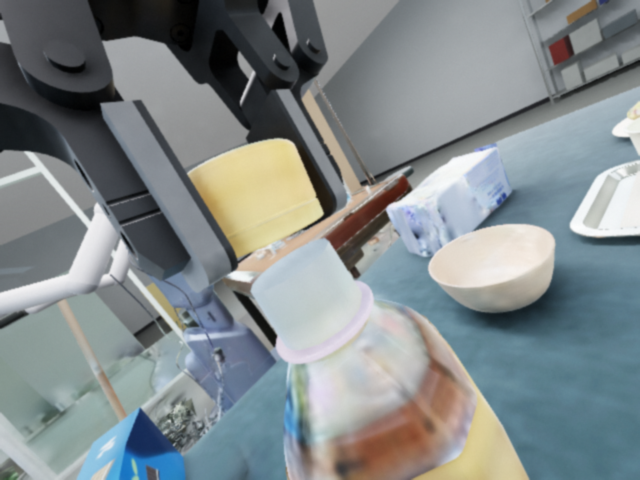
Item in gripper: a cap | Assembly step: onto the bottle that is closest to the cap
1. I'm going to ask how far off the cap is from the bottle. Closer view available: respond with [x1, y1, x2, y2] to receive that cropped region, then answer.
[180, 160, 380, 360]
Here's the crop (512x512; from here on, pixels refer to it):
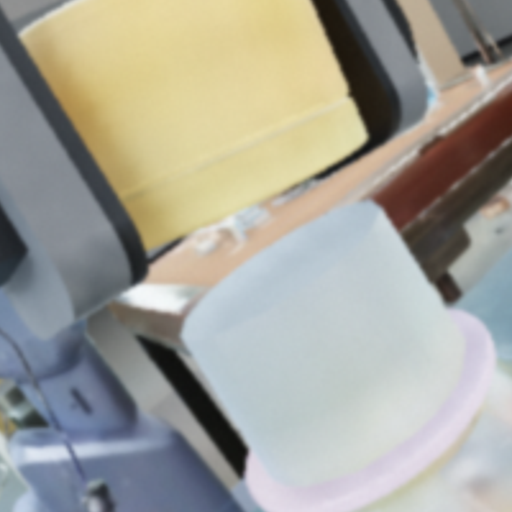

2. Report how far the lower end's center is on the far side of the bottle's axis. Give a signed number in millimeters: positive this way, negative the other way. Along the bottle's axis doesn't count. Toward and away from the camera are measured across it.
-3

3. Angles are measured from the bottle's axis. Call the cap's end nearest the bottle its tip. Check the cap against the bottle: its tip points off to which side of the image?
Left

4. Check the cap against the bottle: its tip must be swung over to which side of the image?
Right

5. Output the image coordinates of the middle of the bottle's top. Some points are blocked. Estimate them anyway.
(280, 264)

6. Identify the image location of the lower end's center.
(232, 196)

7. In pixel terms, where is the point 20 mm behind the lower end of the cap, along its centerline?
(149, 21)

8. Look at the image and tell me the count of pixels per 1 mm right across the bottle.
8.7

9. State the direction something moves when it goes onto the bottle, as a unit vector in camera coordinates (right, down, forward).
[0.51, 0.83, 0.21]

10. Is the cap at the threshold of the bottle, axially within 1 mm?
No

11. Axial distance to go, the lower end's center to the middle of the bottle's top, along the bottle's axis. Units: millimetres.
10 mm

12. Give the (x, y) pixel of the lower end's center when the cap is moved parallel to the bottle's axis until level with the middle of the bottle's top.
(281, 270)
